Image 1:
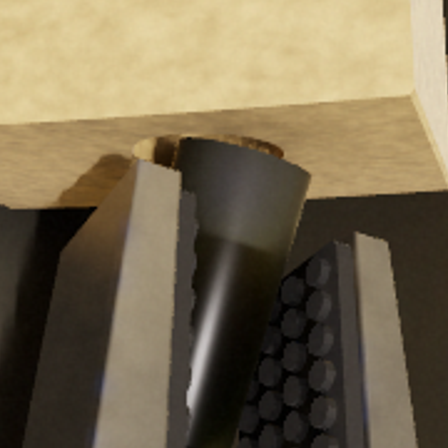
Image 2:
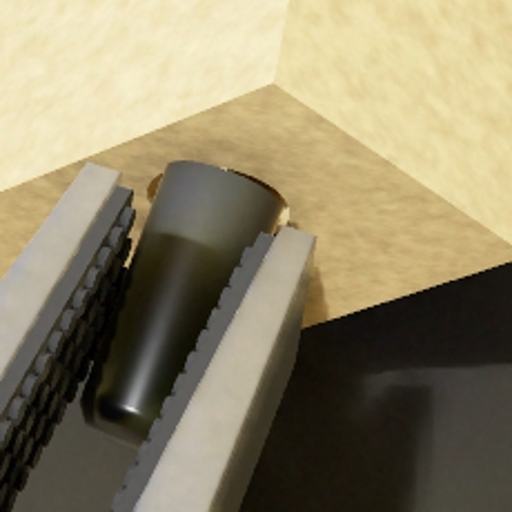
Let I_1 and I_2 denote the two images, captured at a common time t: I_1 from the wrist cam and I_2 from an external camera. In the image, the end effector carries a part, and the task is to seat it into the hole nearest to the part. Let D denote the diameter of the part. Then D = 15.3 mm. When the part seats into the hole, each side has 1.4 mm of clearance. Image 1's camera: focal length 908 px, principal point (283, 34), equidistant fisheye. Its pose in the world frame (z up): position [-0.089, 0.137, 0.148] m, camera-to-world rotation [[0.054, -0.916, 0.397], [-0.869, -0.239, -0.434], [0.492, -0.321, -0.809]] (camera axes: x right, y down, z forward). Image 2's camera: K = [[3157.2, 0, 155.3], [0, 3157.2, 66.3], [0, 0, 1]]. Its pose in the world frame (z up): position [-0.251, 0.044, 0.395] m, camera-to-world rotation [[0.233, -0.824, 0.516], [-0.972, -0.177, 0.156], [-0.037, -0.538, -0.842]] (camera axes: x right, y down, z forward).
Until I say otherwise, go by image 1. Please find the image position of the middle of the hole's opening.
(207, 153)
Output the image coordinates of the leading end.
(245, 159)
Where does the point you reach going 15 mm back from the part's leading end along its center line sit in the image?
(209, 289)
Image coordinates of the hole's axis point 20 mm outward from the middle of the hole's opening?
(204, 322)
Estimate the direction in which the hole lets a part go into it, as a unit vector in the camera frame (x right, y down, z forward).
[0.00, -0.93, 0.37]
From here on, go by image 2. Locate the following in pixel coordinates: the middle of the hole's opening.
(218, 203)
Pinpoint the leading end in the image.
(223, 189)
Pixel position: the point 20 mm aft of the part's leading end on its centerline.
(166, 336)
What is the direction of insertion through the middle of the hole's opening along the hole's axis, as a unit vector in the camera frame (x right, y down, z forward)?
[0.17, -0.83, 0.53]
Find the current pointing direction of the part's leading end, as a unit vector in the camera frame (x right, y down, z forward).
[0.35, -0.87, 0.33]
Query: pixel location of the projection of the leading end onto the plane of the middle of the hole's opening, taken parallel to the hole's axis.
(226, 174)
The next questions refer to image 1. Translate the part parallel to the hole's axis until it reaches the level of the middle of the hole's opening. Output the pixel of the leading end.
(245, 141)
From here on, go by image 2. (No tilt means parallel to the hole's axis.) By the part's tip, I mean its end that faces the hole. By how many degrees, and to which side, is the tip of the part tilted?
10° to the right
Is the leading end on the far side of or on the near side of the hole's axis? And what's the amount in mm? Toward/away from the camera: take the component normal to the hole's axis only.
8 mm to the near side
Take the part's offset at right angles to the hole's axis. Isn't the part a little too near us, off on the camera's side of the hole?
Yes
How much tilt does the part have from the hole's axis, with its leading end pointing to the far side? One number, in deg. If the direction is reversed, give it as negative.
-12
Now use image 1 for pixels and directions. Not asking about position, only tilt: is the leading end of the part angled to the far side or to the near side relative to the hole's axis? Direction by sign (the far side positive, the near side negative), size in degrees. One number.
-4
